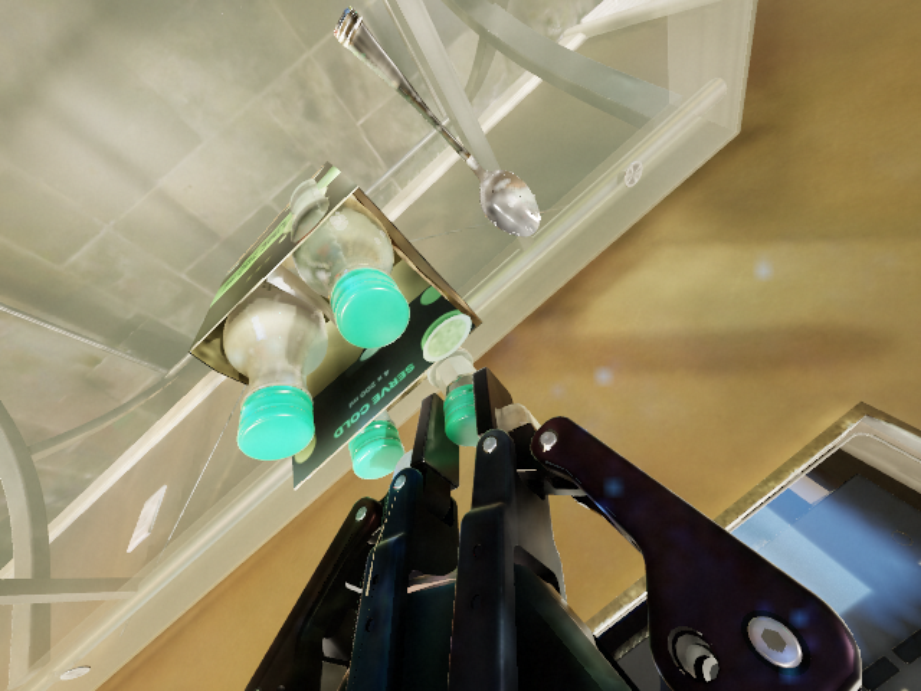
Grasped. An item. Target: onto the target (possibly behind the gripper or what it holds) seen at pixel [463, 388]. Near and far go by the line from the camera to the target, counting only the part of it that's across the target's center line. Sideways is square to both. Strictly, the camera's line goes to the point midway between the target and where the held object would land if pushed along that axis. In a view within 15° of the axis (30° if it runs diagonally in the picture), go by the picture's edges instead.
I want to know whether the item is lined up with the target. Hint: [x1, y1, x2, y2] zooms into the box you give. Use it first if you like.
[400, 320, 550, 470]
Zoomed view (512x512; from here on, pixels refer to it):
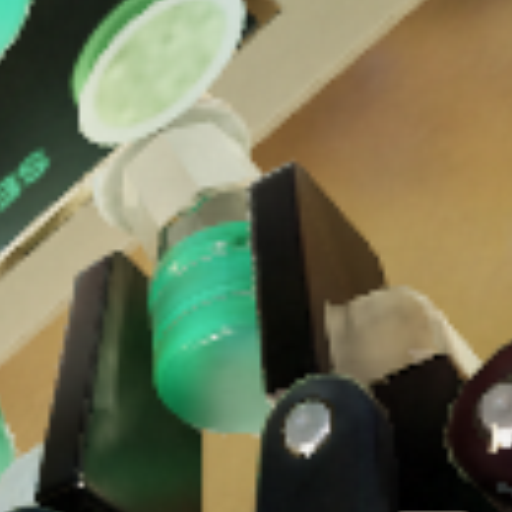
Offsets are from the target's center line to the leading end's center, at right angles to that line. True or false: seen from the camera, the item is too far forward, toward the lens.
False
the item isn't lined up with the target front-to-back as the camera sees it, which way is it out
back, away from the camera
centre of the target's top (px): (218, 235)
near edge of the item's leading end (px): (206, 224)
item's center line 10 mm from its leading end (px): (247, 339)
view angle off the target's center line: 50°
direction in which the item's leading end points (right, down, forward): [-0.07, -0.64, 0.76]
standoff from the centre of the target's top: 6.9 mm
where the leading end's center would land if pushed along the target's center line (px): (218, 248)
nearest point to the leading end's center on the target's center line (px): (240, 267)
